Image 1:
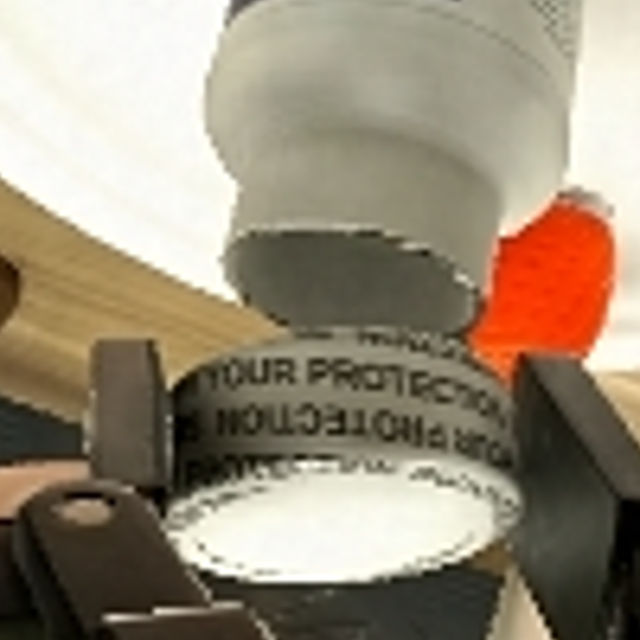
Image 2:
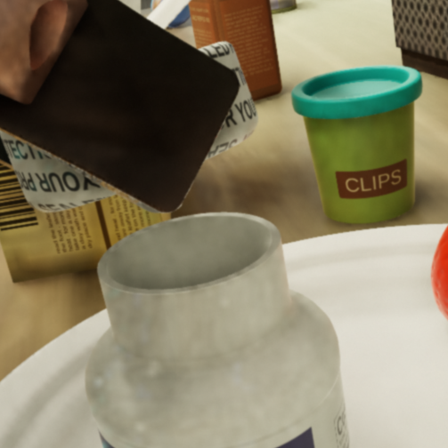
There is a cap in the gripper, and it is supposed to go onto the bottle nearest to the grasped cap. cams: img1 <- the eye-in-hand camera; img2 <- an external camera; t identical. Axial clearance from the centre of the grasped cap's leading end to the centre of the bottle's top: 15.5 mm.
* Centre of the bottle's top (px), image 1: [351, 291]
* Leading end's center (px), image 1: [332, 401]
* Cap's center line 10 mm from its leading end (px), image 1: [337, 485]
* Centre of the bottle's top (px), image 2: [187, 248]
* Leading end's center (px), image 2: [148, 171]
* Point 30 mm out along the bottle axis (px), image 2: [153, 78]
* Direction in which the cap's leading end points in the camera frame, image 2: [0.34, 0.92, 0.19]
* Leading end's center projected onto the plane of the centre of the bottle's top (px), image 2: [166, 256]
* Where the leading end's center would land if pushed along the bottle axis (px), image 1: [358, 277]

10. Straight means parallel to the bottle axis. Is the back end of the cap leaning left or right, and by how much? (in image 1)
Right, 14.9°

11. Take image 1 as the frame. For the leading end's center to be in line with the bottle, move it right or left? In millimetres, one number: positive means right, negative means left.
-0.4

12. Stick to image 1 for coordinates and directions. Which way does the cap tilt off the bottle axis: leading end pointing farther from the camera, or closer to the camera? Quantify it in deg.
3.3° farther

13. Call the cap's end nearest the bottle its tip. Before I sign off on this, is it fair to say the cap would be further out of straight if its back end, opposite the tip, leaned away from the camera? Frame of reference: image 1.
No

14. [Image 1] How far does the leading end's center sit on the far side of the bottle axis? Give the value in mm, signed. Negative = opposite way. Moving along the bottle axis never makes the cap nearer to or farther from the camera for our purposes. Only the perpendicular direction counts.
-4.0

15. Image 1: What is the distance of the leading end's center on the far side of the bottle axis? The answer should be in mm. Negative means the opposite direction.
-4.0
